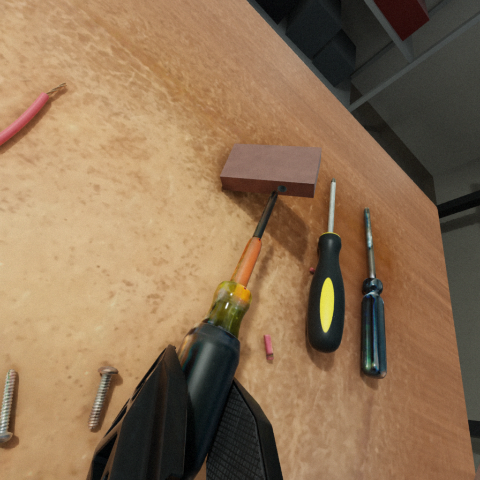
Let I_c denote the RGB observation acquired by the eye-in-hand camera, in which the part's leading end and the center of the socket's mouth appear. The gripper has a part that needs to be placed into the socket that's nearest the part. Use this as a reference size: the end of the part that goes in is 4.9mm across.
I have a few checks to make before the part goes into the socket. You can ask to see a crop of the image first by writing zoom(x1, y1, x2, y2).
zoom(230, 150, 330, 250)
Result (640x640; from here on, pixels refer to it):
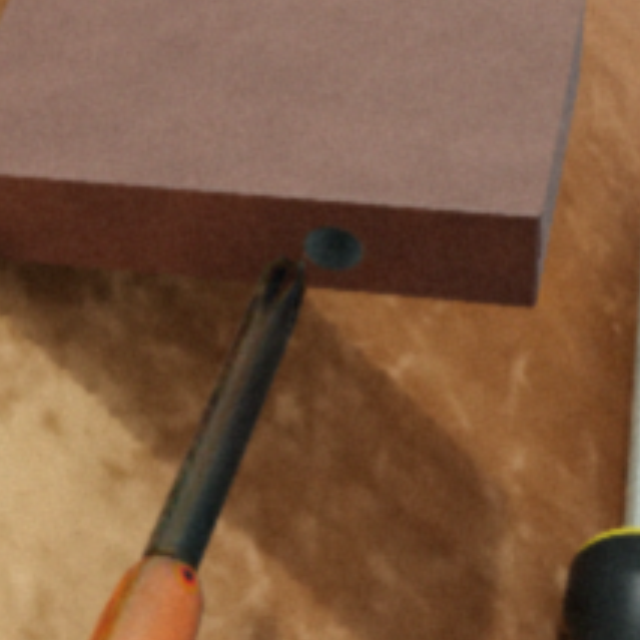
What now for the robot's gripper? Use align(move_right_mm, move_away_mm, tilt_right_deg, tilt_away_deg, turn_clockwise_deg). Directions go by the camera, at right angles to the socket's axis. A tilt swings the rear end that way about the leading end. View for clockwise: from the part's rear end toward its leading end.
align(3.3, 3.0, 5, 0, 0)
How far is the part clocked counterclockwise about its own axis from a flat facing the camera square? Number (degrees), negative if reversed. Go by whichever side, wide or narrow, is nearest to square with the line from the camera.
+19.4
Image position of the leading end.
(292,265)
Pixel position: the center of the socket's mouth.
(333,249)
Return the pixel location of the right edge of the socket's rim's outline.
(361,256)
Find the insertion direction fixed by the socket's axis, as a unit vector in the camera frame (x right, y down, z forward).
[0.27, -0.79, 0.54]
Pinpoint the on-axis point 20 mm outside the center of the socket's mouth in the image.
(290,403)
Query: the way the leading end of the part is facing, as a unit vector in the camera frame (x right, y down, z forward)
[0.35, -0.77, 0.53]
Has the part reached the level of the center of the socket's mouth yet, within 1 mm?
no
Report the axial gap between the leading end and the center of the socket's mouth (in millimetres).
6.3
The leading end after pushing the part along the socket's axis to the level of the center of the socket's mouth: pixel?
(306,218)
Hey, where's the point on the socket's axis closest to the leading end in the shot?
(320,296)
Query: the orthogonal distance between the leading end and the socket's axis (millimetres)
4.5
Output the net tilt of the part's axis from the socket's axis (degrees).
4.9
